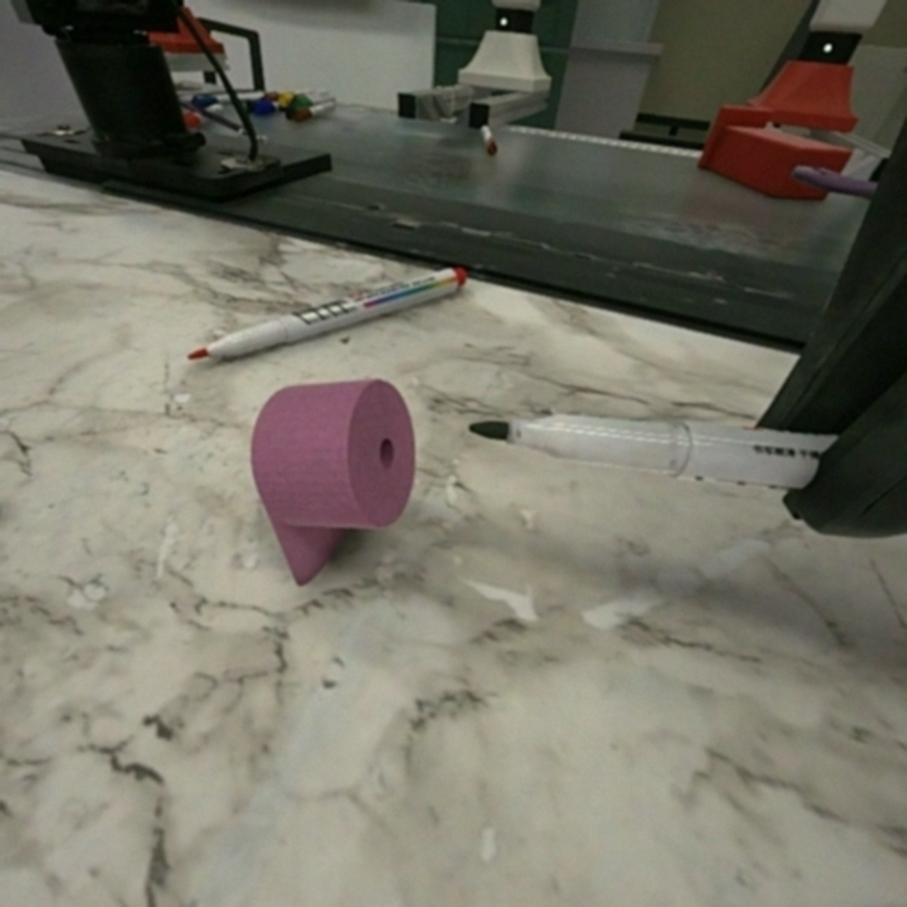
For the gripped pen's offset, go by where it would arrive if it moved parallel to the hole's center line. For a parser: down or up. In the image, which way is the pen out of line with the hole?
up
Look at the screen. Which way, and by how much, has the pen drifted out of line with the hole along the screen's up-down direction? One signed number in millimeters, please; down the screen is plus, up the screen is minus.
-4.5 mm
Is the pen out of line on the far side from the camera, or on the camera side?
On the camera side, 4.8 mm.
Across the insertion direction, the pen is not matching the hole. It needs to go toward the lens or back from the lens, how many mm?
Back from the lens, 4.8 mm.
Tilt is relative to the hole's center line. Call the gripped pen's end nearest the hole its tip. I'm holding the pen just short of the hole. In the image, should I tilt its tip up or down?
Down
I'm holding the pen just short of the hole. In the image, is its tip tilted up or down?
Up
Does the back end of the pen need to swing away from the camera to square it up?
No
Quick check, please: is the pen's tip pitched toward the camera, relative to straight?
Yes
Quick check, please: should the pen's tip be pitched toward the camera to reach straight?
No
